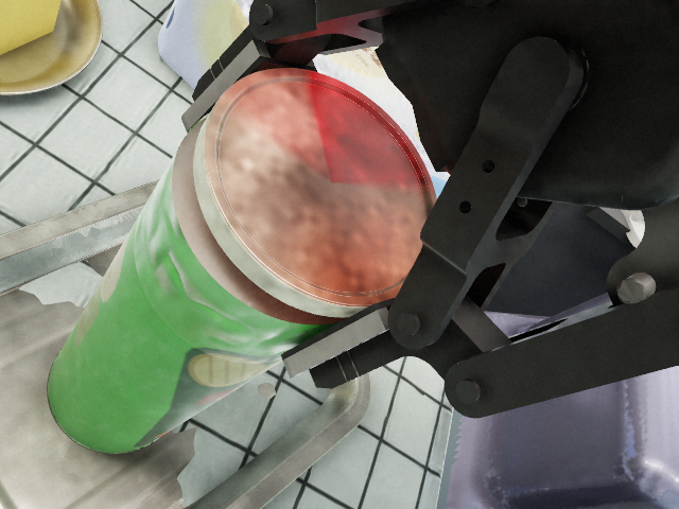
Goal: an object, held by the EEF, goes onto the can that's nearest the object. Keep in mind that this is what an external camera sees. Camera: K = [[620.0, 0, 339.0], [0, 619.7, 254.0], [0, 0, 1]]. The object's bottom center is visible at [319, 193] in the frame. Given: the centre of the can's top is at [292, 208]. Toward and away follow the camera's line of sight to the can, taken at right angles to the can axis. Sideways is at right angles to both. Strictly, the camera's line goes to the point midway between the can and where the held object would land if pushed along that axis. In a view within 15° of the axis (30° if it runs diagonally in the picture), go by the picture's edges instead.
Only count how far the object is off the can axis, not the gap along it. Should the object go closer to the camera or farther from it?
Closer
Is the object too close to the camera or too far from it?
Too far
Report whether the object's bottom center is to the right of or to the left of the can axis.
right
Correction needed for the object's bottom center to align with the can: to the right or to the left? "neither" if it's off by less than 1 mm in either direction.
left
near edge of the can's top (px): [215, 285]
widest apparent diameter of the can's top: 251 px
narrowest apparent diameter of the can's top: 191 px
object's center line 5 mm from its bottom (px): [329, 184]
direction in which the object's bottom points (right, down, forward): [-0.51, 0.40, 0.76]
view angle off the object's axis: 42.5°
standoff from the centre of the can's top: 8.8 mm
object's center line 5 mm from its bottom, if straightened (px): [329, 184]
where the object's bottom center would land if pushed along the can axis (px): [304, 208]
